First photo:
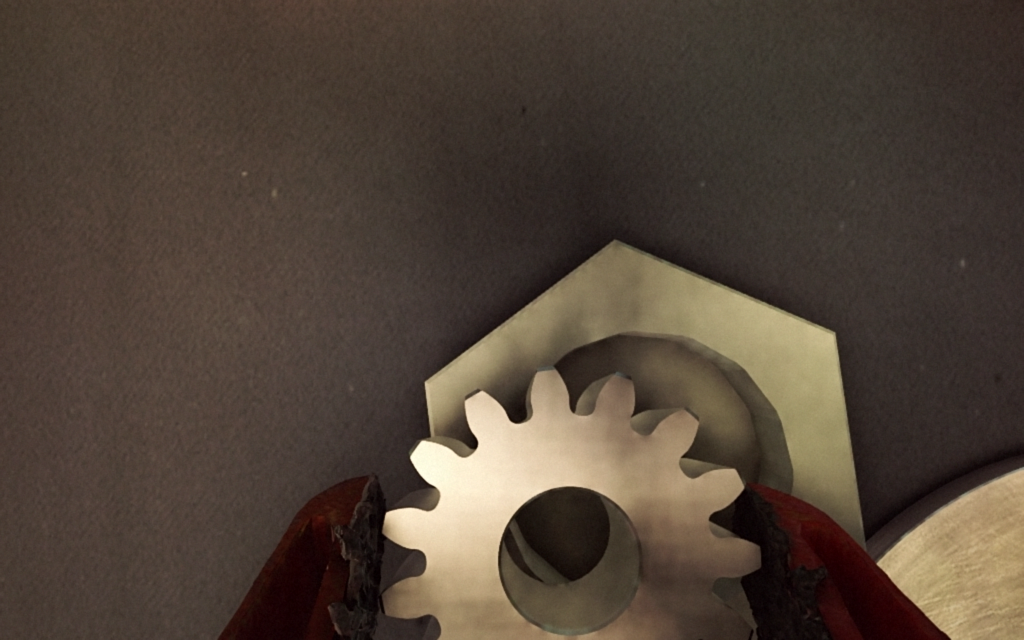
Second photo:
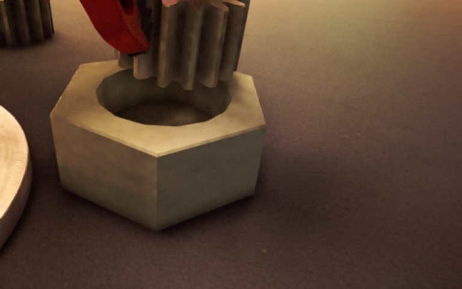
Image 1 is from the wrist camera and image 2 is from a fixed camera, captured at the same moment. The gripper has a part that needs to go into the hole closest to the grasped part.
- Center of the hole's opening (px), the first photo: (646, 477)
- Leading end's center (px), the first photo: (556, 528)
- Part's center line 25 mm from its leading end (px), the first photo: (570, 559)
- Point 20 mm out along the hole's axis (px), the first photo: (674, 501)
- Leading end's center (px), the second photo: (177, 60)
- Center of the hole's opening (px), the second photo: (165, 91)
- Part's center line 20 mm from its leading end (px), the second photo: (182, 3)
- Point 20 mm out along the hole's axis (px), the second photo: (166, 31)
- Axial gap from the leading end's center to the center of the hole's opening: 5.2 mm
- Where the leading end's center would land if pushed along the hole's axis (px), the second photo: (176, 73)
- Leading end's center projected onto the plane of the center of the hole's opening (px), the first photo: (554, 520)

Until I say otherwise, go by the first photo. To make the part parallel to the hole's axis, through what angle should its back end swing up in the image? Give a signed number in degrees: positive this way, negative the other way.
-4

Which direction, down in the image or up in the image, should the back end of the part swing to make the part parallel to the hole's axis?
Down

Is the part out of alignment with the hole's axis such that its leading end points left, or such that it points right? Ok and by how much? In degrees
0 degrees

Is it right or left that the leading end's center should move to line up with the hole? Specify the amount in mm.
Right, 13.7 mm

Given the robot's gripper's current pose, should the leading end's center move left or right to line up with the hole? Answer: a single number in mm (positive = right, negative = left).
13.7

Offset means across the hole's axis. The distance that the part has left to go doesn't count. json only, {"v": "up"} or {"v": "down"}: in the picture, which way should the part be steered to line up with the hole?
{"v": "up"}

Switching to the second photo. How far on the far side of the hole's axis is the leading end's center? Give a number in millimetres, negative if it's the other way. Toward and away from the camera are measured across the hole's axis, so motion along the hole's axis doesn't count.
14.6

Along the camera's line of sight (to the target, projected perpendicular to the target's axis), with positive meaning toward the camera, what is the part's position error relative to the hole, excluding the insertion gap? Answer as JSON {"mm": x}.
{"mm": -14.6}
